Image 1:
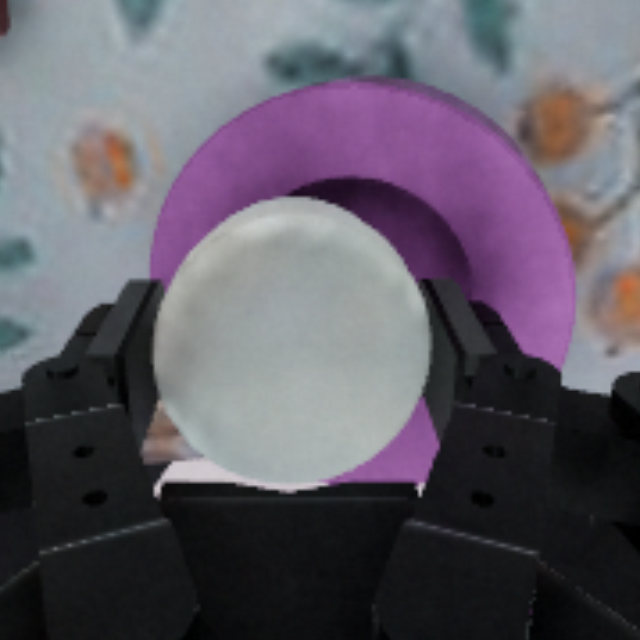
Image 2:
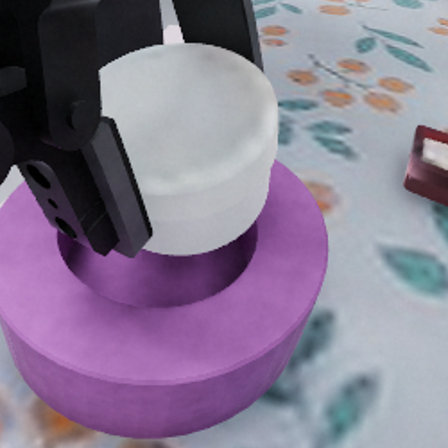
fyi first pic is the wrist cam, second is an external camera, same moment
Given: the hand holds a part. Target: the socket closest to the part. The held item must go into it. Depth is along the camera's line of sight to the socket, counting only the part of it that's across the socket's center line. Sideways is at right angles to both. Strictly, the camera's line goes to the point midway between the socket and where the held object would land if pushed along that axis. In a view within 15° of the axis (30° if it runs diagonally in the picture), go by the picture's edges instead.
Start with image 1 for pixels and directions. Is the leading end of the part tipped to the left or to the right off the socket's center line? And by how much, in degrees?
Left, 10.7°
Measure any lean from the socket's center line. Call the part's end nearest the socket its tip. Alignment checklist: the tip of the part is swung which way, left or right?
left
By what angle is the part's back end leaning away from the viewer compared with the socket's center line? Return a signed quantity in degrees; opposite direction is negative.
-6.4
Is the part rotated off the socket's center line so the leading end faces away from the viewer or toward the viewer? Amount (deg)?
Away, 6.4°
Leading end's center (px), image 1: (290, 308)
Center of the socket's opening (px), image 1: (347, 303)
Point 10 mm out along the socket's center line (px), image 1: (340, 318)
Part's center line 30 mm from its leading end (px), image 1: (288, 360)
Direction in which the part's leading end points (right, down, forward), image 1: [0.03, -0.28, 0.96]
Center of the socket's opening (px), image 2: (156, 223)
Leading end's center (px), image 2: (182, 181)
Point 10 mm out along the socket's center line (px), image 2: (156, 195)
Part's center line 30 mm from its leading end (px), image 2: (167, 100)
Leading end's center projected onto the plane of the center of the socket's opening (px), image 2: (181, 200)
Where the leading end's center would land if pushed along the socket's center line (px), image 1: (296, 298)
